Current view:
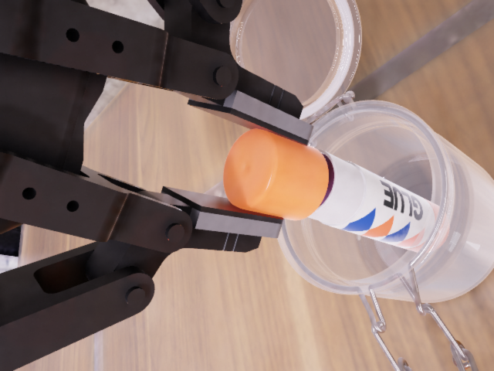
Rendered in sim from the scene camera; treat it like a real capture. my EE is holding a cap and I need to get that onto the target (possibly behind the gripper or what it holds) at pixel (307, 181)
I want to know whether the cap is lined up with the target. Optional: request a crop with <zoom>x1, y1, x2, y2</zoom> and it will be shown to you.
<zoom>250, 120, 410, 280</zoom>
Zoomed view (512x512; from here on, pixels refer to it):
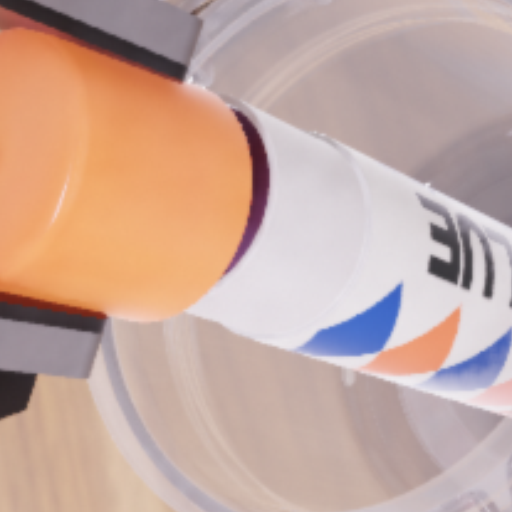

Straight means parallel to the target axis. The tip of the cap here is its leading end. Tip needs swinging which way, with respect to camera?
Away from the camera.

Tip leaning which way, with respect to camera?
Toward the camera.

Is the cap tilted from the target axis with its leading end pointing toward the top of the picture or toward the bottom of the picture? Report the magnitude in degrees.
4° up

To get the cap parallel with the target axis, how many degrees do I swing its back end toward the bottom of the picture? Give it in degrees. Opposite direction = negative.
-4

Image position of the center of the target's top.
[183, 196]

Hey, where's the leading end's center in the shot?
[157, 201]

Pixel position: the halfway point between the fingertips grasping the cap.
[47, 168]

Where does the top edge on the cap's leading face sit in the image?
[197, 85]

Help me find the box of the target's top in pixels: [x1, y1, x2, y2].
[99, 91, 275, 305]

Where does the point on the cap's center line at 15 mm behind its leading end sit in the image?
[59, 173]

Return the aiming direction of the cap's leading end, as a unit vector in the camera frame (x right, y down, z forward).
[0.76, 0.19, 0.62]

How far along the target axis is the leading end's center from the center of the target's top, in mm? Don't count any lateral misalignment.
3.9 mm

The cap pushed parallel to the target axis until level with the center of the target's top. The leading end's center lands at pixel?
[179, 210]

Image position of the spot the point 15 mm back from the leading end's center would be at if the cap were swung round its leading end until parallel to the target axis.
[67, 166]
